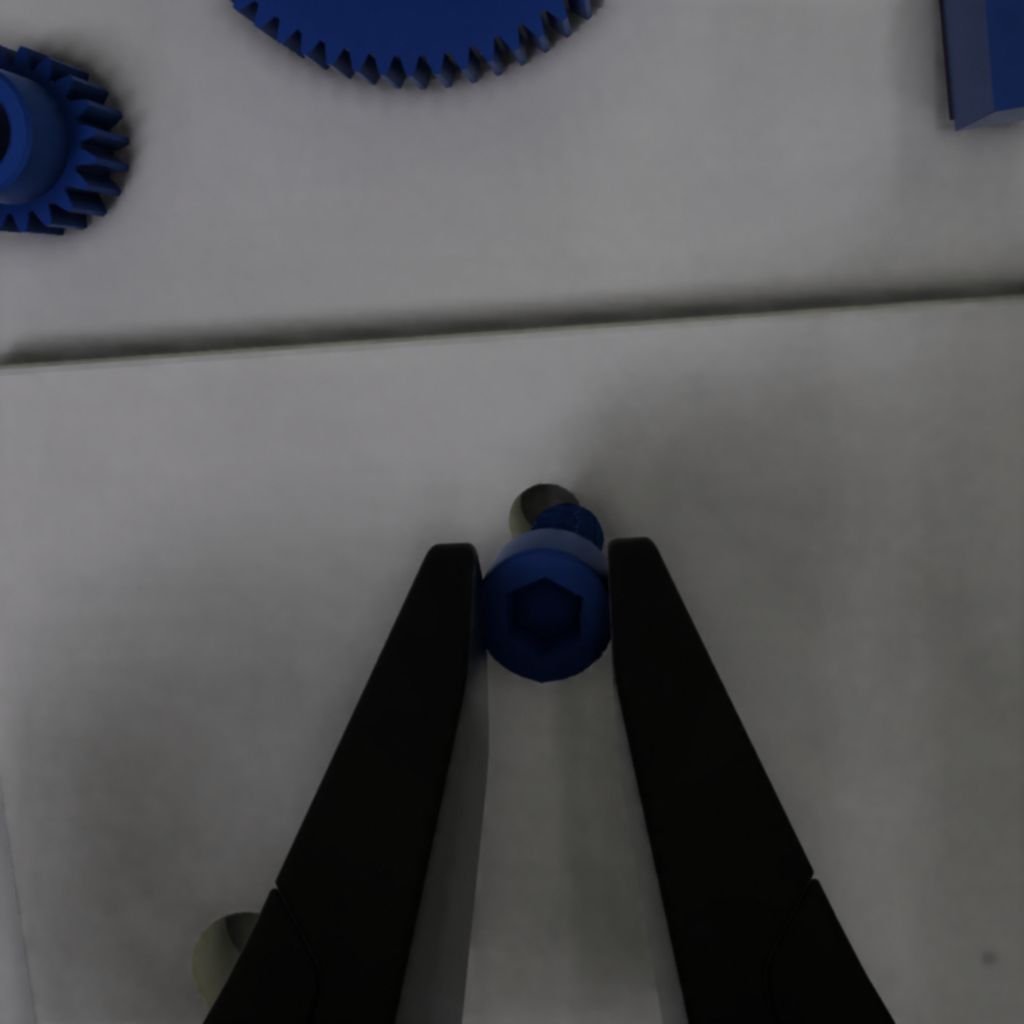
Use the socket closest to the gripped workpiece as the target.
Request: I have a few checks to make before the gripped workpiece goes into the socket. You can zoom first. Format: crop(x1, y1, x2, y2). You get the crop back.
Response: crop(420, 390, 670, 640)
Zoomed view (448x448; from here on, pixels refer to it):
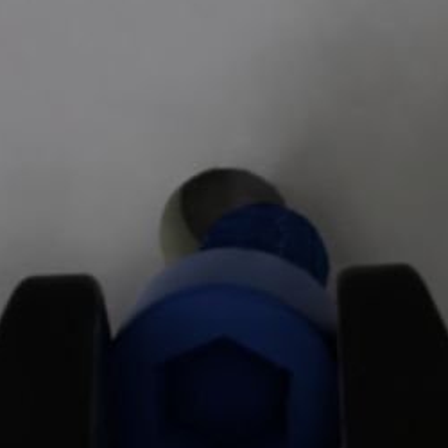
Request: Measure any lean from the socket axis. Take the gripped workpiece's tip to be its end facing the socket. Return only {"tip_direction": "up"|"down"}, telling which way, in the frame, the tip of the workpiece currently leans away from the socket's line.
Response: {"tip_direction": "up"}
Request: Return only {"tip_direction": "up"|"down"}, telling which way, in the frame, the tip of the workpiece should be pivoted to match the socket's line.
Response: {"tip_direction": "down"}
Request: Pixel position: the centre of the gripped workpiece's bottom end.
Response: [263, 264]
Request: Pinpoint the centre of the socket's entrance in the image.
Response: [226, 234]
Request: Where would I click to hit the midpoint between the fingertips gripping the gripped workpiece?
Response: [201, 317]
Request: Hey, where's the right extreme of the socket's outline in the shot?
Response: [293, 235]
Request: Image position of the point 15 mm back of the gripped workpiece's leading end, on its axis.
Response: [243, 333]
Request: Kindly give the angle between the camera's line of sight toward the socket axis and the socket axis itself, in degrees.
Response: 11
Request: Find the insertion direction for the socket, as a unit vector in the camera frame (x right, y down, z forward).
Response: [0.10, -0.18, 0.98]
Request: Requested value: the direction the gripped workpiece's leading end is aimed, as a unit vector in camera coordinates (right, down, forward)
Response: [0.12, -0.24, 0.96]
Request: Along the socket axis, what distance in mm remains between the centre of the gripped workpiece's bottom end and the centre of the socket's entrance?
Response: Hard to tell when looking along the axis: probably 0 to 15 mm. A side view would help.
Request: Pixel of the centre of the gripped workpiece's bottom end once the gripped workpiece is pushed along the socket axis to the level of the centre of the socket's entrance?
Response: [271, 235]
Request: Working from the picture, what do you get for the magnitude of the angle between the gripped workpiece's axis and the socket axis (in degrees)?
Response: 4
